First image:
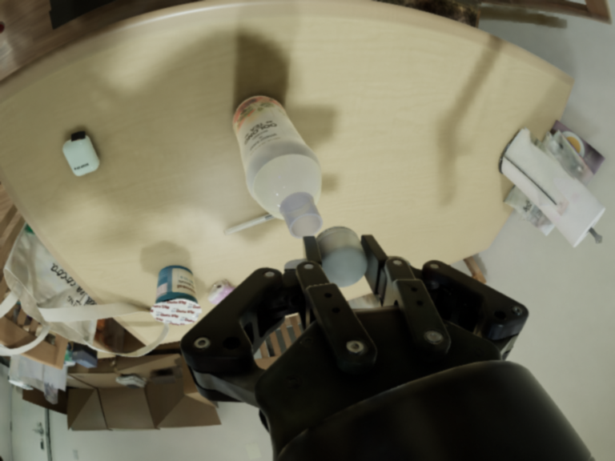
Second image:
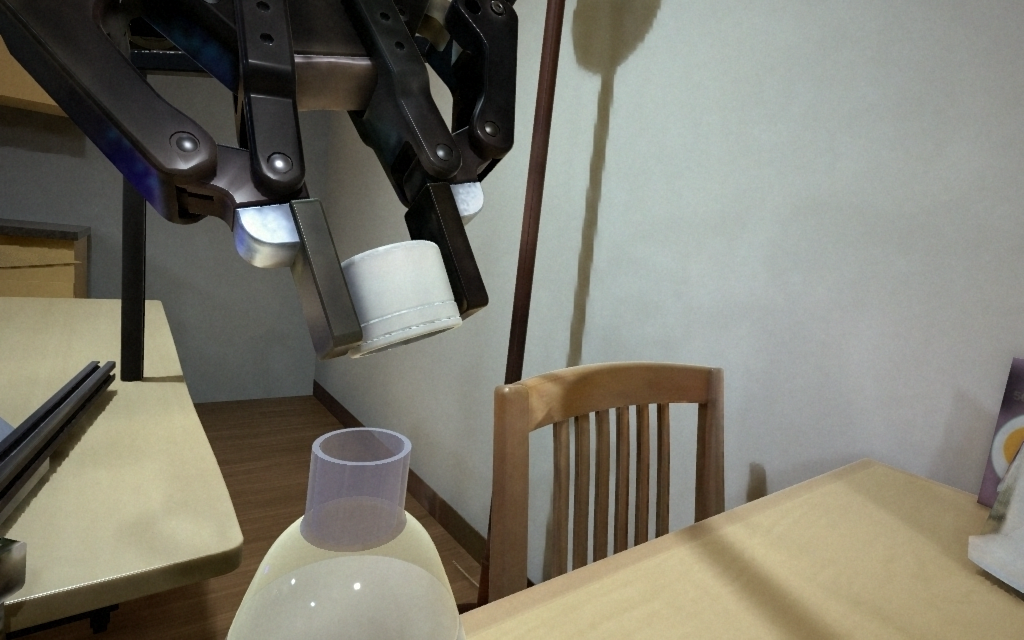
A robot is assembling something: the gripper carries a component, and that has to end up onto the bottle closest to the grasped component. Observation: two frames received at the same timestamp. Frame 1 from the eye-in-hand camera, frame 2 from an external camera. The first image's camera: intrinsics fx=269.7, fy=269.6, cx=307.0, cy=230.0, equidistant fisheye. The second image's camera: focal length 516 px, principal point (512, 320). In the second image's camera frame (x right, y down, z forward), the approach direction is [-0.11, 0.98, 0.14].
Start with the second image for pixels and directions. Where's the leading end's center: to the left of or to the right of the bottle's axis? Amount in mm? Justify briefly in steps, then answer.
Leading end at (408, 341), bottle at (363, 444)
Gap along the axis ≈ 26.4 mm
Pushed straight on, it lands at (400, 434)
Its miss has a component of 35.7 px right
Scale that way ≈ 3.81 px/mm
Offset = 35.7 / 3.81 = 9.4 mm
So: Right, 9.4 mm

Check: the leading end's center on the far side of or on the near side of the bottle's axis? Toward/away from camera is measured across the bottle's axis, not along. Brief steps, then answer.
The second image: leading end at (408, 341), bottle at (363, 444)
The first image: leading end at (336, 247), bottle at (306, 226)
Let g be the gap along the axis, d the offset away from the second image's camera, and s the offset to the right in the second image
s ≈ 9.4 mm
In the second image it looks 27.2 mm out along the axis: 0.92 g + 0.38 d - 0.01 s = 27.2
In the first image it looks 20.2 mm out along the axis: 0.75 g - 0.49 d + 0.43 s = 20.2
Solving: g = 26.5 mm, d = 7.6 mm
So: Far side

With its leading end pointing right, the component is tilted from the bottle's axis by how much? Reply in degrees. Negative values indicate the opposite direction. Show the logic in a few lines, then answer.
Leading end at (408, 341)
20 mm back along its center line: (386, 271)
If it were straight, that would be at (414, 268)
The difference has a component of 27.1 px left
At about 3.79 px/mm, that's 27.1 / 3.79 = 7.2 mm
Its rear end leans asin(7.2 / 20) = 21° that way, so its leading end points right
So: +21

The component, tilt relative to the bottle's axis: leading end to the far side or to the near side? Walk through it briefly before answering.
If it were straight, the component would be seen about 79° from end-on
It's seen about 93° from end-on
Its rear end leans 93 - 79 = 14° to the far side, so its leading end points to the near side
So: Near side
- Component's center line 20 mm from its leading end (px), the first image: (341, 263)
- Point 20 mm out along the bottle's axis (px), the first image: (315, 247)
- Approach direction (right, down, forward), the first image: [-0.31, -0.70, 0.65]
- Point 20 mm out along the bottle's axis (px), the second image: (369, 369)
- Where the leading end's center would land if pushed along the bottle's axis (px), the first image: (322, 220)

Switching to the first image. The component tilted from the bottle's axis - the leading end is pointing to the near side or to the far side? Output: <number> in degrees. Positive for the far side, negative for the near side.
+25
